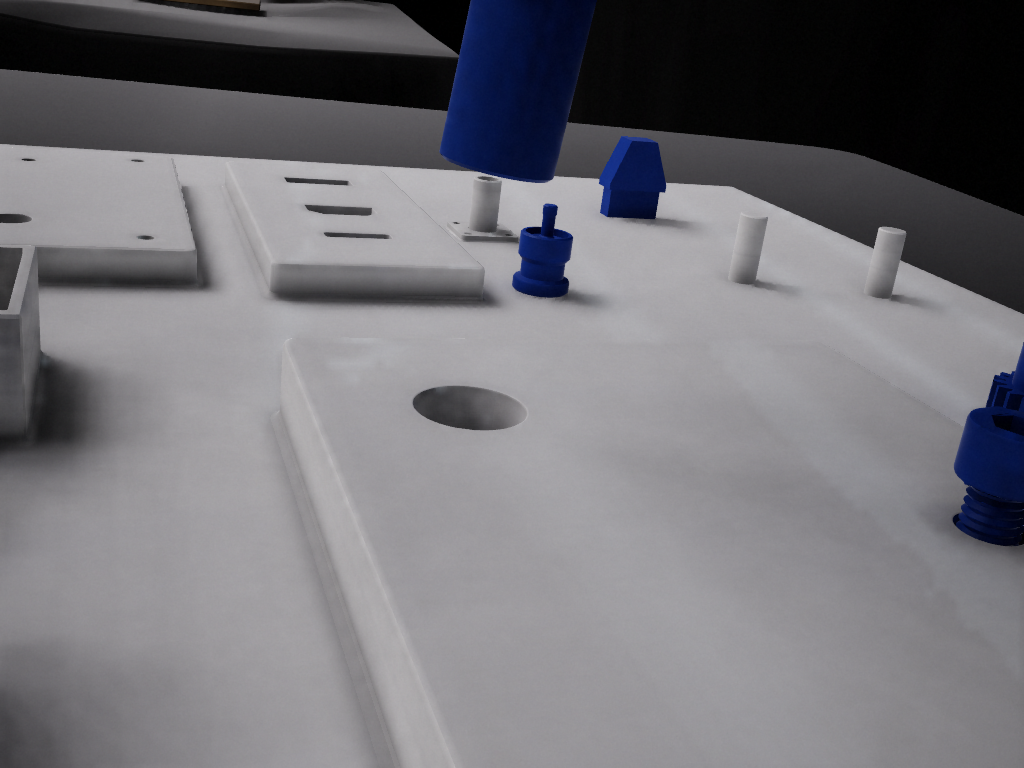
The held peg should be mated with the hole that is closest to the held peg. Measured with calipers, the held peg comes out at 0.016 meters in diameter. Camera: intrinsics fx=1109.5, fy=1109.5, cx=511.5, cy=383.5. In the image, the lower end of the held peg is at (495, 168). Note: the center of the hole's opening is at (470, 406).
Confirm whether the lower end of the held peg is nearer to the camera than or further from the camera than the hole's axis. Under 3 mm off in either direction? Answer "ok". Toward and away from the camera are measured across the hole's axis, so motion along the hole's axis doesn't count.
ok
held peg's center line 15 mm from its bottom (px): (520, 57)
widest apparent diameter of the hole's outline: 113 px
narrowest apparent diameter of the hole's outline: 42 px
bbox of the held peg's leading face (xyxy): [438, 152, 552, 184]
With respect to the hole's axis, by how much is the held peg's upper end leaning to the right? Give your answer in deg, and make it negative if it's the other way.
6
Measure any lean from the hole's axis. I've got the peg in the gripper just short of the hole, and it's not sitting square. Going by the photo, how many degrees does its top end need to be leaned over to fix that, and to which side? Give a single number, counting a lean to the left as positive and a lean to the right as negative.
6°
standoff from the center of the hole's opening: 35.3 mm
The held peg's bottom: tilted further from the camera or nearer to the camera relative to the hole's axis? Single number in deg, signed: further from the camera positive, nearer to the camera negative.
-2
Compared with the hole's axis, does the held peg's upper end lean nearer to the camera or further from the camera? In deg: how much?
2° further
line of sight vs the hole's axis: 68°
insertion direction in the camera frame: [-0.12, 0.93, 0.35]
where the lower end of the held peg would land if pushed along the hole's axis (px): (469, 405)
